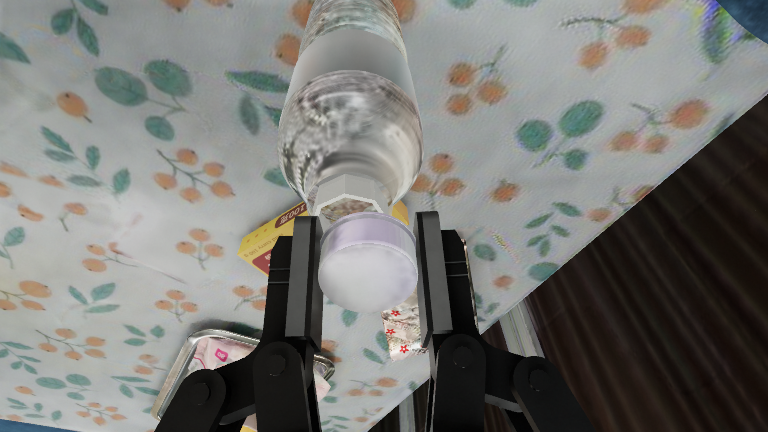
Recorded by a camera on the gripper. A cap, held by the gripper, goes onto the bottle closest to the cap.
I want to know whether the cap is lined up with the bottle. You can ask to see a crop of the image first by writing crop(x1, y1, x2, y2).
crop(280, 160, 470, 350)
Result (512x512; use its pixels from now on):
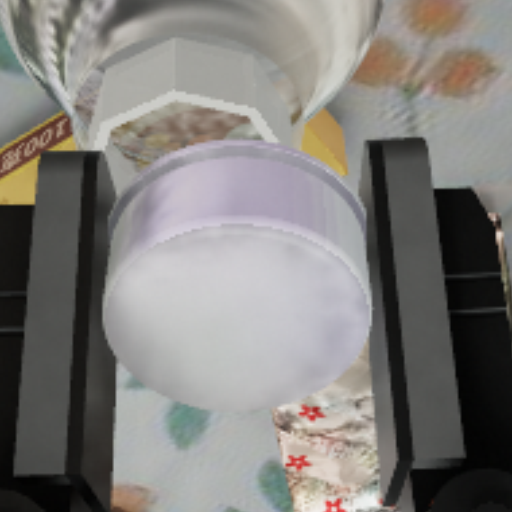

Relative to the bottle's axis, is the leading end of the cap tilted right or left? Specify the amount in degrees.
1.0° right

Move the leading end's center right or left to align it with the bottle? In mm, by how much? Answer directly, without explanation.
6 mm left

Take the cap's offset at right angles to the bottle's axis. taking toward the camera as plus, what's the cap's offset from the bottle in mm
-3 mm
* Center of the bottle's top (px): x=188, y=174
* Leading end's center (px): x=238, y=243
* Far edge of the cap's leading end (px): x=237, y=336
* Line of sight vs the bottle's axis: 41.7°
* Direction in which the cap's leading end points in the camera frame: [-0.03, -0.60, 0.80]
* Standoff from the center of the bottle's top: 9 mm
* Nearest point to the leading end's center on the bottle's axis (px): x=187, y=223
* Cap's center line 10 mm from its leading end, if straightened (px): x=240, y=306
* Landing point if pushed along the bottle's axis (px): x=237, y=194
